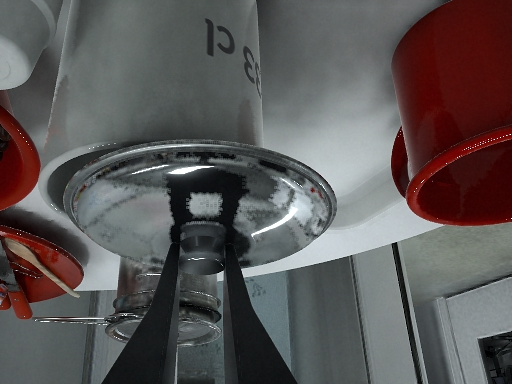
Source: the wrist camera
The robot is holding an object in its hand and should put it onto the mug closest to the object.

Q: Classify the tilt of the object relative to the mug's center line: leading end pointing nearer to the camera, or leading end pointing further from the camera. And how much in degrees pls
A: further, 1°
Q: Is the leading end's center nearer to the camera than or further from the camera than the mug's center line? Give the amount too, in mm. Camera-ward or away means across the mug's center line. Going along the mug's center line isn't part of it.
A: nearer, 5 mm
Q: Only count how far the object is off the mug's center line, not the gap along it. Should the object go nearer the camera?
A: No
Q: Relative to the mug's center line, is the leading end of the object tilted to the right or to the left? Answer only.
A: right
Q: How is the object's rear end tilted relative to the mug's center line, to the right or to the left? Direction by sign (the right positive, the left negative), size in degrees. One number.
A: -2
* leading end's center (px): (203, 213)
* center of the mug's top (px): (157, 202)
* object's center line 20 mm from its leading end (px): (201, 266)
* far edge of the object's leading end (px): (198, 260)
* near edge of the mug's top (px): (153, 142)
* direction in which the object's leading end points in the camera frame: [-0.02, -0.88, 0.48]
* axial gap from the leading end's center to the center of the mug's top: 6 mm
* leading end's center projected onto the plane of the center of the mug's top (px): (203, 197)
